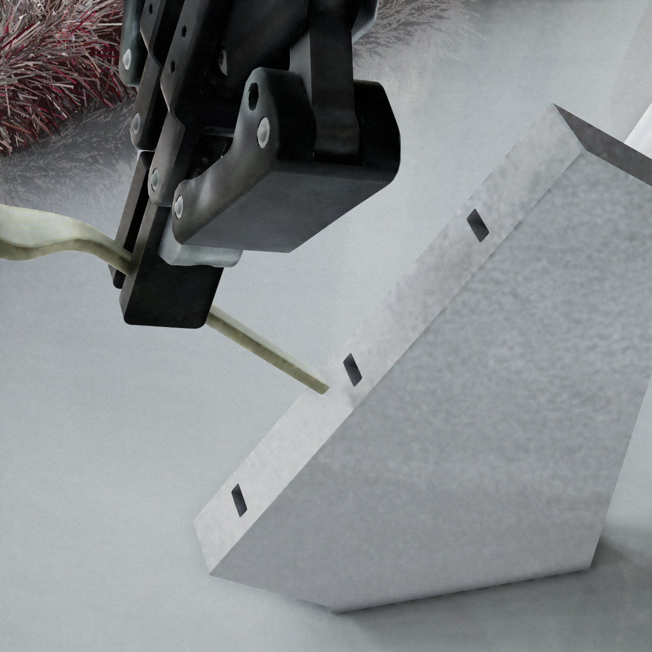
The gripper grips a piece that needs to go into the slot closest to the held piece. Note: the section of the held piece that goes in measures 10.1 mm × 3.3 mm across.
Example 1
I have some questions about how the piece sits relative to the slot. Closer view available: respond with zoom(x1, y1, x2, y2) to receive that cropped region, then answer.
zoom(190, 310, 370, 490)
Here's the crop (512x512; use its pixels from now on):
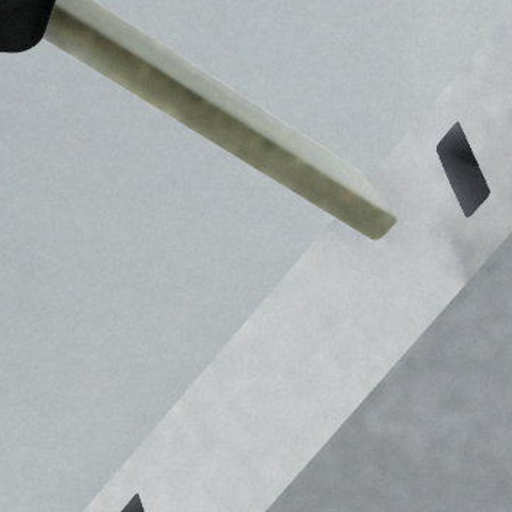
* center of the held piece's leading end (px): (369, 207)
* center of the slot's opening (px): (462, 170)
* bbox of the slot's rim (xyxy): [433, 119, 491, 221]
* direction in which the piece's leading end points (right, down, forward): [0.64, 0.42, 0.64]
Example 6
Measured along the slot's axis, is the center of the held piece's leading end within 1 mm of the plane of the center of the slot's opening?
no
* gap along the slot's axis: 10 mm
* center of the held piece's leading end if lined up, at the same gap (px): (386, 141)
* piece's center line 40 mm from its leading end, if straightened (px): (36, 84)
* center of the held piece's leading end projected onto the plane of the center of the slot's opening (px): (445, 235)
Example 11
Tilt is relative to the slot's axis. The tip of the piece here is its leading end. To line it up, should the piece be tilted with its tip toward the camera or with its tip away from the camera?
Tilt it 5° with its tip toward the camera.
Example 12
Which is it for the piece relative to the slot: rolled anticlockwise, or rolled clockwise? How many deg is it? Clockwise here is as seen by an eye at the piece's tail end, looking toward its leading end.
anticlockwise, 11°
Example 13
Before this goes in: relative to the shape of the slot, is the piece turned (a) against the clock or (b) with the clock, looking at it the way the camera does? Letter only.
a
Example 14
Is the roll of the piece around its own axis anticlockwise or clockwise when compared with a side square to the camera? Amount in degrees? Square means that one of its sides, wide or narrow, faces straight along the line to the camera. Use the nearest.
clockwise, 14°
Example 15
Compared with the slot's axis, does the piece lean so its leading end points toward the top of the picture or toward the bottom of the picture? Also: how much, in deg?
down, 9°
